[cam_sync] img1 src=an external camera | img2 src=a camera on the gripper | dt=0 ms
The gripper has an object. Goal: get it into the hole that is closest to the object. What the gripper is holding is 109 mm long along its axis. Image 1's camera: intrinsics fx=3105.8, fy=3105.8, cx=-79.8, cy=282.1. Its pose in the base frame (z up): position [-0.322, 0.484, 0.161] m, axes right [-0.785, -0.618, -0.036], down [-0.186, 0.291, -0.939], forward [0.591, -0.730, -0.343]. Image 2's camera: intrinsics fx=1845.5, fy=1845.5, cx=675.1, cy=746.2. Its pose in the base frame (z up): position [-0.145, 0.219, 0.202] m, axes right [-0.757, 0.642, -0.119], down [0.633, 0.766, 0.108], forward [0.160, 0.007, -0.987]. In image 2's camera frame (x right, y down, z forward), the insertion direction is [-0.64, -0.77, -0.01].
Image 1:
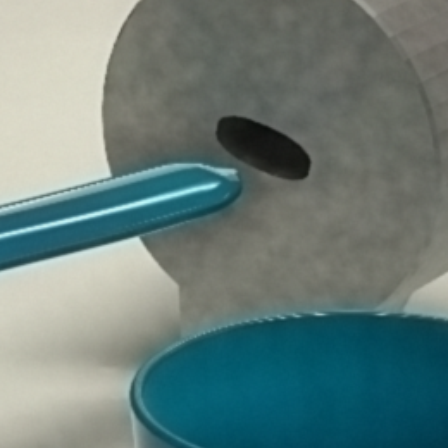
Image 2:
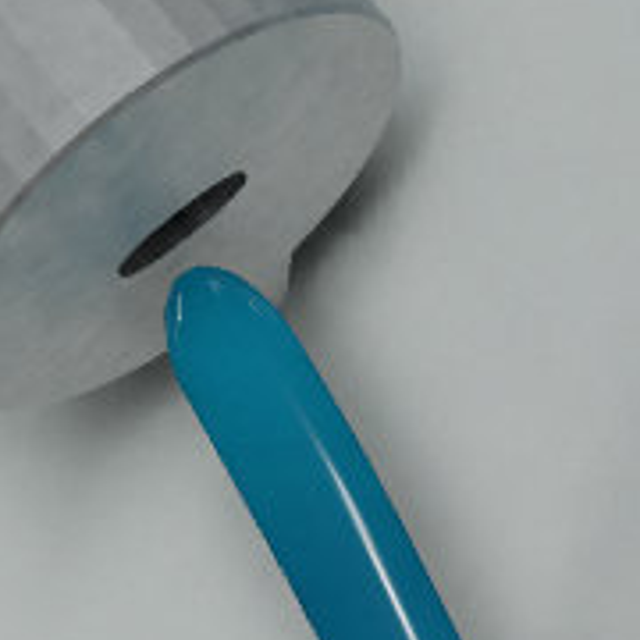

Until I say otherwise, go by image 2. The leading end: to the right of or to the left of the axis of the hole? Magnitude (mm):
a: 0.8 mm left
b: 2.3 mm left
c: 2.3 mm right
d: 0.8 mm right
b
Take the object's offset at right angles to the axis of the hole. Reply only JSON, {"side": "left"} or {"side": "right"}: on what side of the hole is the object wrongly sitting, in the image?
{"side": "left"}
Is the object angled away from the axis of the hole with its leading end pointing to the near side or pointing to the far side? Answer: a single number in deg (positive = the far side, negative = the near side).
1
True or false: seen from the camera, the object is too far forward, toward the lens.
False
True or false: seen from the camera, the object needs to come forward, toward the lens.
True
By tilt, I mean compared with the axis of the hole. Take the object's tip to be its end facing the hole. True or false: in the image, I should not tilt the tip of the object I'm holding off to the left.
False
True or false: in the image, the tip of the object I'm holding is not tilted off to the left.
True
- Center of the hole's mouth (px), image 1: (262, 148)
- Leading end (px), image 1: (233, 176)
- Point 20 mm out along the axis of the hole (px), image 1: (177, 189)
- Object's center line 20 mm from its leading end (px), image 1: (122, 205)
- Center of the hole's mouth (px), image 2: (183, 224)
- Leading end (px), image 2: (190, 273)
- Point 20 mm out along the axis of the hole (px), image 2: (324, 393)
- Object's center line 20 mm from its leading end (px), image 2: (291, 461)
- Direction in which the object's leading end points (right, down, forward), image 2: [-0.47, -0.88, 0.01]
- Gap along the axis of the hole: 2.3 mm
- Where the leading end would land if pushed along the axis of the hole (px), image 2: (174, 254)
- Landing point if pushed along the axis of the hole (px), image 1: (242, 171)
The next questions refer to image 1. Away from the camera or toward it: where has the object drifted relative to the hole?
Away from it
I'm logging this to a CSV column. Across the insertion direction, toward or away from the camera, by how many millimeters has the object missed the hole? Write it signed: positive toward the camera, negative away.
-4.6
